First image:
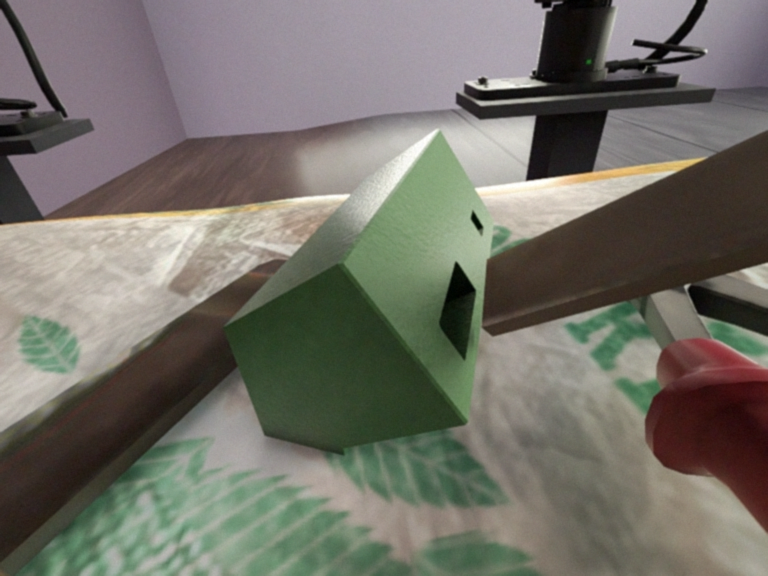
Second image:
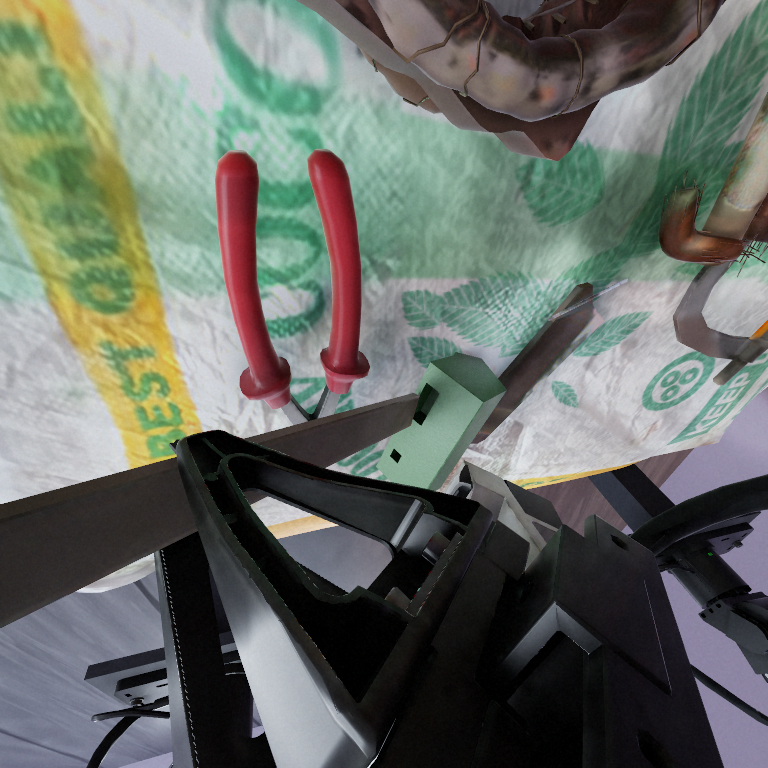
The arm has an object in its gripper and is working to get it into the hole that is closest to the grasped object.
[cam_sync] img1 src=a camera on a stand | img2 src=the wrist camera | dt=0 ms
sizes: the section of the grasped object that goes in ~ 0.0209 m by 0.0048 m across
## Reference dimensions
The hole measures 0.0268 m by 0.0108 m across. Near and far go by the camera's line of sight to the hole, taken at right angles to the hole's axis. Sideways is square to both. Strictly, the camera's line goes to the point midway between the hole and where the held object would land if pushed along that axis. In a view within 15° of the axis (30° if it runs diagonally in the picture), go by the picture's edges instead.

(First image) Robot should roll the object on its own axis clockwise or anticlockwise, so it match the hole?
clockwise

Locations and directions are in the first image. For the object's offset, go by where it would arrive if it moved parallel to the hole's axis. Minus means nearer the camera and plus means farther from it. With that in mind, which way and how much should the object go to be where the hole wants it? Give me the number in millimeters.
-5.7 mm

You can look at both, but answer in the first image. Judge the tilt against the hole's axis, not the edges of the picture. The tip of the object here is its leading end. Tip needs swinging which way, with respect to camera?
Toward the camera.
